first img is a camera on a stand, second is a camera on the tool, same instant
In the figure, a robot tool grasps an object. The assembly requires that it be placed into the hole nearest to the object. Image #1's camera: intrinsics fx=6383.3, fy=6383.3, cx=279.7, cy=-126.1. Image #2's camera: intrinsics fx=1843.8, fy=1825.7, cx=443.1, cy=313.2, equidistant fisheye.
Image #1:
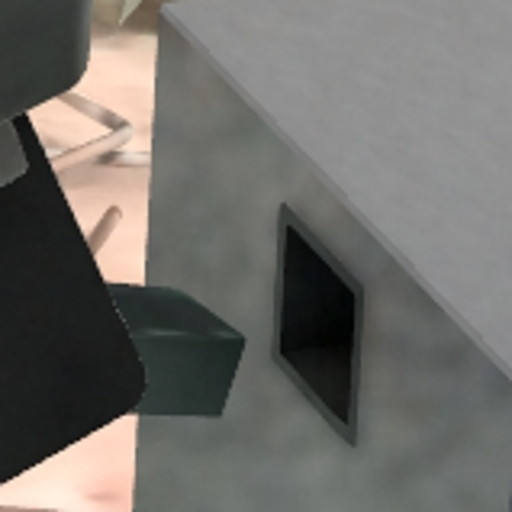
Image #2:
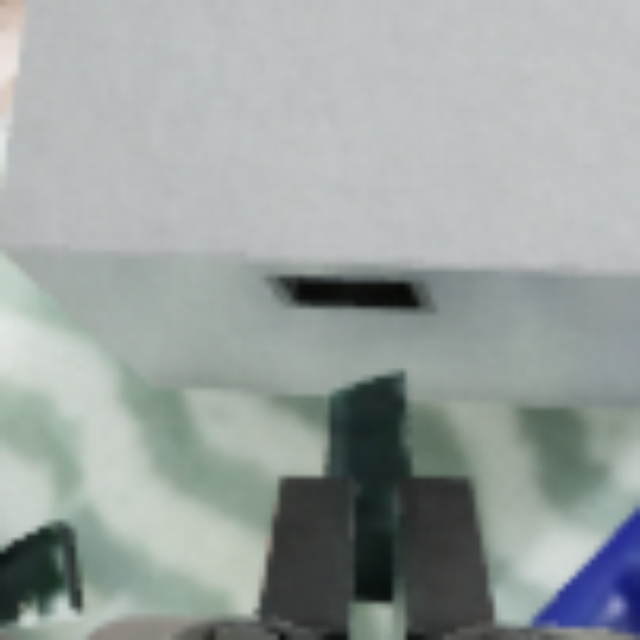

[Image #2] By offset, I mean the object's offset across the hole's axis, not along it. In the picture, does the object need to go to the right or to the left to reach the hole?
It needs to go to the left.
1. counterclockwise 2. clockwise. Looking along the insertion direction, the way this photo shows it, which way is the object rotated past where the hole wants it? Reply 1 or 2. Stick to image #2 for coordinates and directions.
2
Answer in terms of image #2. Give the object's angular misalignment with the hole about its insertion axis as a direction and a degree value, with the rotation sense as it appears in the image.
clockwise 4 deg
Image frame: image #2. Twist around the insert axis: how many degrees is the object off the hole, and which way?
4°, clockwise
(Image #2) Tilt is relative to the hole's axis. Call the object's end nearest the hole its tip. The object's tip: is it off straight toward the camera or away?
Away, by 14°.
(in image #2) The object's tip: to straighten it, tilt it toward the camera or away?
Toward, by 14°.
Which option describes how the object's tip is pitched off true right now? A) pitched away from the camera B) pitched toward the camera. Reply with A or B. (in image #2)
A
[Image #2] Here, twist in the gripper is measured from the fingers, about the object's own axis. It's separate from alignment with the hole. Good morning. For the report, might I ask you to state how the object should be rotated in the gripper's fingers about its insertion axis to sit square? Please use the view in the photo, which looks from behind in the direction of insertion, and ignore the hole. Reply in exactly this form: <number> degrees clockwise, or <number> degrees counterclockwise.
4 degrees clockwise
